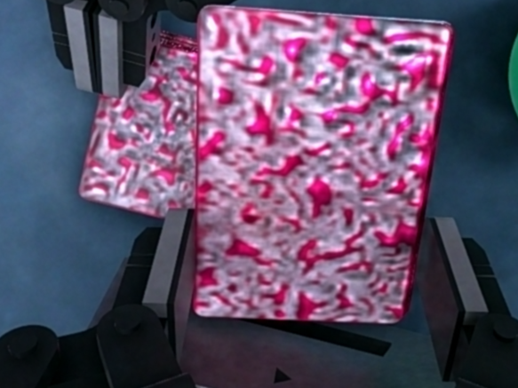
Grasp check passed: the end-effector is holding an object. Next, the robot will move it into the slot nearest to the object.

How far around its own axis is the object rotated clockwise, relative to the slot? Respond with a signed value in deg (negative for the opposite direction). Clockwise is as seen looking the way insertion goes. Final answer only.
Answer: -6
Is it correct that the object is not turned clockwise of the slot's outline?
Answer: Yes
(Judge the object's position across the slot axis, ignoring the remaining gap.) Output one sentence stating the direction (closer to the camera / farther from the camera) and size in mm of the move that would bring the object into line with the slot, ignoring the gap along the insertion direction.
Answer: Move it 1.7 mm farther from the camera.
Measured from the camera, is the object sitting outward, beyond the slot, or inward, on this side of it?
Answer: Inward
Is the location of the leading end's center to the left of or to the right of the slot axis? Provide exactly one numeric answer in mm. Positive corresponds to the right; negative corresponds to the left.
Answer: 3.3
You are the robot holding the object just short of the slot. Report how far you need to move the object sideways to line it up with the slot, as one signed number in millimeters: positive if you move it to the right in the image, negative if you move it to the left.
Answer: -3.3 mm
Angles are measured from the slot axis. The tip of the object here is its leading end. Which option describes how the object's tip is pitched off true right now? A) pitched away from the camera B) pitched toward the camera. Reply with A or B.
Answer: B
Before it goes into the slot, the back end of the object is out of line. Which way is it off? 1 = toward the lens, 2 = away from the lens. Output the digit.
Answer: 2
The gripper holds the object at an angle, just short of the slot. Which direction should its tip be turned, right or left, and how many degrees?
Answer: Left, 11 degrees
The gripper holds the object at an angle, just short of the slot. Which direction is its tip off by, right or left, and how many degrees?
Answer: Right, 11 degrees
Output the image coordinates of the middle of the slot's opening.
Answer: (289, 324)
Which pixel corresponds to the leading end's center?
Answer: (303, 318)
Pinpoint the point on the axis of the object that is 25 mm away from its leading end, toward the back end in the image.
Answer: (310, 244)
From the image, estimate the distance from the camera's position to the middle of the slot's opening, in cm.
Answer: 20.0 cm
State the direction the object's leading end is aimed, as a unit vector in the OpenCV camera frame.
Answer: [-0.08, 0.91, 0.40]
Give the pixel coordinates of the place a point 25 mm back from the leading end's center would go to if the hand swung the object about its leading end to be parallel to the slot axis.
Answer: (326, 252)
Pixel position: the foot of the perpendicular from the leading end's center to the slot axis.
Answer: (293, 310)
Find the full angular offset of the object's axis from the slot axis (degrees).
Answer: 12
